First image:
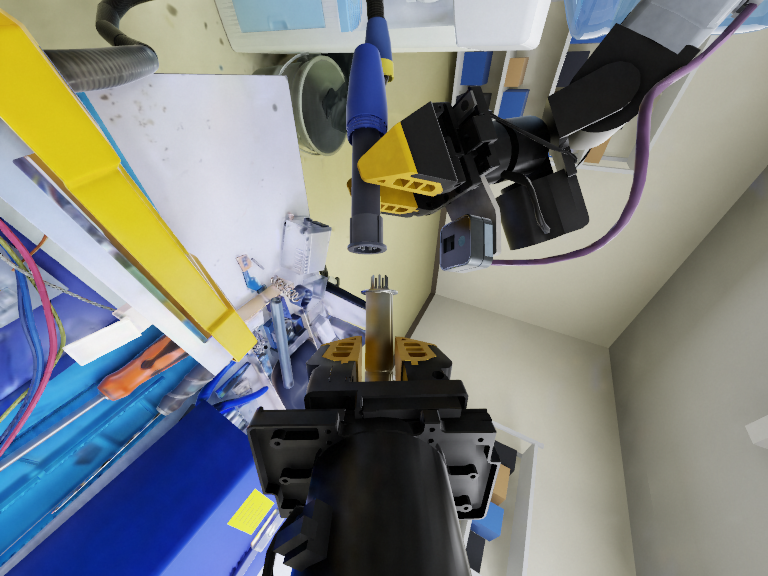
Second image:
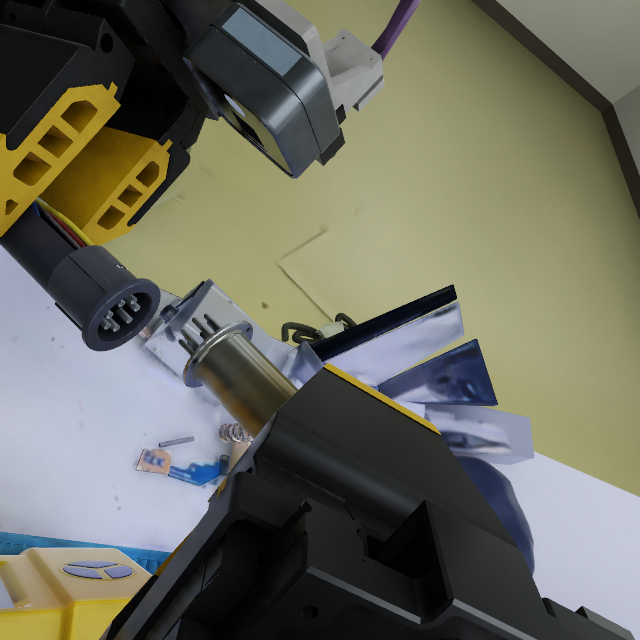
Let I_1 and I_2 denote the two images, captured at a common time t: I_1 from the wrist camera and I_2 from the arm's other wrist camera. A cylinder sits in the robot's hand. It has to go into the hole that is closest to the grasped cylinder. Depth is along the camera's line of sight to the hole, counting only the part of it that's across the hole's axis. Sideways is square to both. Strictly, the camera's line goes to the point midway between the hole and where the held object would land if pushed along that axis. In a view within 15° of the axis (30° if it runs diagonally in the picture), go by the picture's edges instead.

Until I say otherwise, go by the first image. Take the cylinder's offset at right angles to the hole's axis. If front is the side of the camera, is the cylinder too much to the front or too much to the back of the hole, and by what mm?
Too much to the back, 9.6 mm.
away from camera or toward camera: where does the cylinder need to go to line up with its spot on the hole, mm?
toward camera, 9.6 mm
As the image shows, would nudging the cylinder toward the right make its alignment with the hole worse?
Yes
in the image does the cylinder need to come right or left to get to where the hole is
left
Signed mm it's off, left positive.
-9.5 mm
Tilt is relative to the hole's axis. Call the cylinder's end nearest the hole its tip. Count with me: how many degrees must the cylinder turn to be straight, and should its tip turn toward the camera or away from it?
4 degrees, toward the camera.
